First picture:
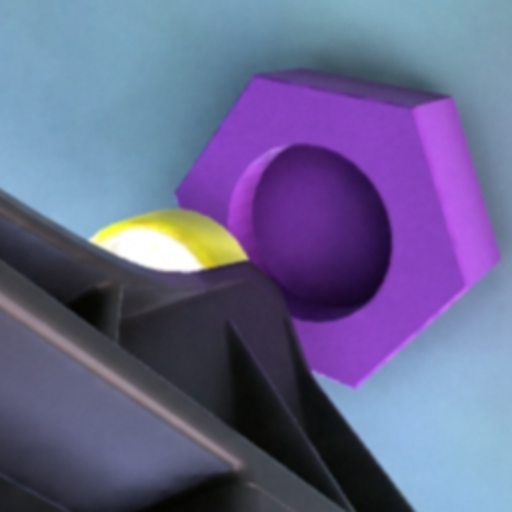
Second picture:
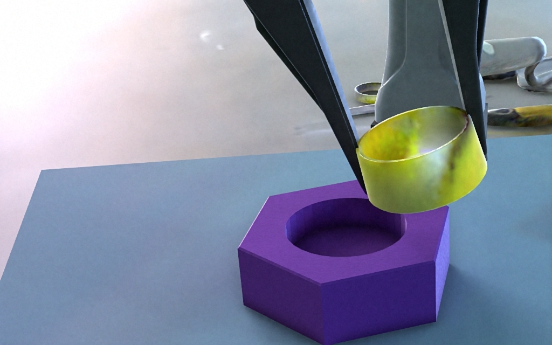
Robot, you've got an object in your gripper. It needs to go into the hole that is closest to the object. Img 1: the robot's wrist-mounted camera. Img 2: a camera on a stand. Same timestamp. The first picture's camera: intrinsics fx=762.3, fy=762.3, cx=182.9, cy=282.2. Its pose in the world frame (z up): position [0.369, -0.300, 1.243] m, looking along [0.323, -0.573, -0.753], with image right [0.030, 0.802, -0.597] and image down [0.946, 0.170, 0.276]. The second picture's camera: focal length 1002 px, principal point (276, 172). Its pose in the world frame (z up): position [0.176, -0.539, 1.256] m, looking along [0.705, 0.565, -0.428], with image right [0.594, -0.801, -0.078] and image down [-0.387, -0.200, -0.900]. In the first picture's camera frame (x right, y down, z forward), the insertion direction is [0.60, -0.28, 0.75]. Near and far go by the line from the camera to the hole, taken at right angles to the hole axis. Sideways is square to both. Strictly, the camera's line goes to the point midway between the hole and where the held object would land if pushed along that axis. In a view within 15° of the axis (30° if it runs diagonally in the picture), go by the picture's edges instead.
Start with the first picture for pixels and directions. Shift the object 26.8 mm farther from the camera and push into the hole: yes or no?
No. That move goes the wrong way. Tilt the object's back end 14 degrees farther from the camera, pivoting on its leading end. Move the object 26.8 mm closer to the camera. Then push it straight in.
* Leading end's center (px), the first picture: (178, 293)
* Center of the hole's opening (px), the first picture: (304, 235)
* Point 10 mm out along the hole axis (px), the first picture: (281, 246)
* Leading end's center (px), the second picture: (427, 182)
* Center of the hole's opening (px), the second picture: (345, 225)
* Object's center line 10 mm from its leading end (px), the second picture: (419, 155)
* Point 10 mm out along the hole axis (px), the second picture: (344, 198)
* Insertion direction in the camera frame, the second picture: [0.08, 0.90, 0.43]
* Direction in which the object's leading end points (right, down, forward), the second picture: [0.32, 0.86, 0.40]
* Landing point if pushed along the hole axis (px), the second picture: (428, 225)
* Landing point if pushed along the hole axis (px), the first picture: (217, 274)
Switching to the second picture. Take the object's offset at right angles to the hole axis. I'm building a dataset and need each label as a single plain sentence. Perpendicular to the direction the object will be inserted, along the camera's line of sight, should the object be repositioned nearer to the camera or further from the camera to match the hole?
It should be repositioned further from the camera.
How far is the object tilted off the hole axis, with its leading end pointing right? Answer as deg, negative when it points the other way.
14
